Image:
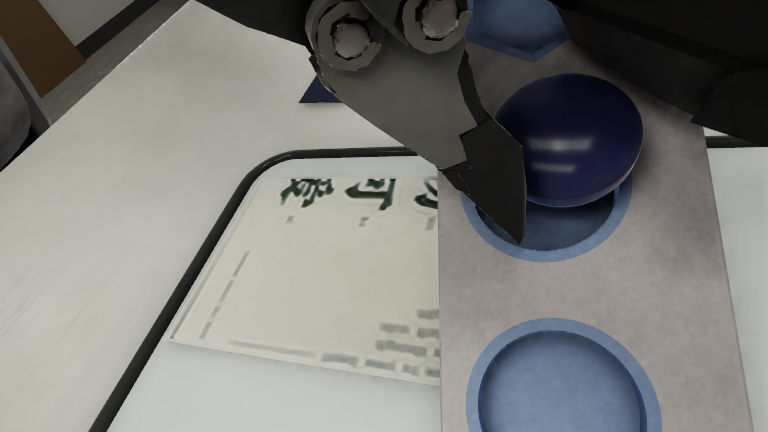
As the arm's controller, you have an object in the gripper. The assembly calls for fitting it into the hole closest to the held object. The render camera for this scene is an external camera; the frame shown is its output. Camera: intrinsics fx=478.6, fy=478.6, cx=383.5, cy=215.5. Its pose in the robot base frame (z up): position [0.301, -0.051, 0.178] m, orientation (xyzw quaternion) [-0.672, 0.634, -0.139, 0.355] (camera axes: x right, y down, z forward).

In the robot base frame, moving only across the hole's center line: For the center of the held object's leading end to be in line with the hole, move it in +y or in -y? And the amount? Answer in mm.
+y, 4 mm
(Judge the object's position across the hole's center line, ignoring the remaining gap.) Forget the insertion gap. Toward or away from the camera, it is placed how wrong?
Too far away from the camera
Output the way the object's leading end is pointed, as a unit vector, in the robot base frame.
[0.31, 0.00, -0.95]
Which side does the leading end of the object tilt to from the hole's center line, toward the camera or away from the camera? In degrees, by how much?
Toward, 8°
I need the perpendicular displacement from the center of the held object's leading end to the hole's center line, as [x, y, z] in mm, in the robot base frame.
[-4.8, 4.4, -2.3]
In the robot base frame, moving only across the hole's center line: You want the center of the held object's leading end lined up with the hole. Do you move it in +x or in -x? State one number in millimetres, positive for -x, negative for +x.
5
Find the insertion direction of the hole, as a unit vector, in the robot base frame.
[0.45, 0.01, -0.89]
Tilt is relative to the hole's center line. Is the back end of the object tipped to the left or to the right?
left
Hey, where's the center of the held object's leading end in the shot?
(561, 148)
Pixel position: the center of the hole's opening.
(541, 181)
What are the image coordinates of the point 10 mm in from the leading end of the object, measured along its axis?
(562, 123)
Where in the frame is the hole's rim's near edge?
(535, 250)
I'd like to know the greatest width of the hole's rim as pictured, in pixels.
148 px
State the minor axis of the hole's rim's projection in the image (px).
133 px
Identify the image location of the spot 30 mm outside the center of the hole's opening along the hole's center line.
(543, 127)
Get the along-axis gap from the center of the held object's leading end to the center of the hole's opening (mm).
6 mm
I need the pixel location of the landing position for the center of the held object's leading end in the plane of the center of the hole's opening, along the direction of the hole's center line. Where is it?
(560, 158)
